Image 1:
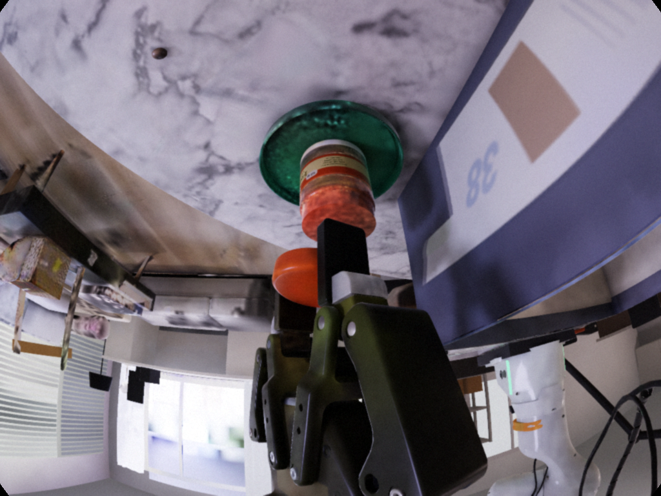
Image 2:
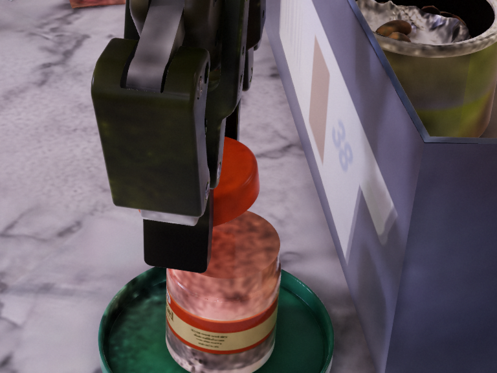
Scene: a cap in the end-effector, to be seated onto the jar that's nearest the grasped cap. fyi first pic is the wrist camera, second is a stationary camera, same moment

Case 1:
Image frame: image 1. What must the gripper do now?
Swing the cap's rear end 7° to the right and 5° away from the viewer, pivoting on its leading end. Move the cap 11.2 mm to the right and 0.9 mm toward the viewer. Then guide it straight on.
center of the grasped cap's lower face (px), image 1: [318, 272]
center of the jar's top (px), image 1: [339, 226]
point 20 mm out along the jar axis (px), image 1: [341, 260]
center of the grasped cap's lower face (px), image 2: [197, 192]
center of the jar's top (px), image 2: [225, 241]
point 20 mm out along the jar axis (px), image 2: [227, 197]
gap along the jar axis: 25.8 mm
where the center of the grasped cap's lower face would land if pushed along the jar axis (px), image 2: [196, 249]
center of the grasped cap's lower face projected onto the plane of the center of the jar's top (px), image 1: [318, 228]
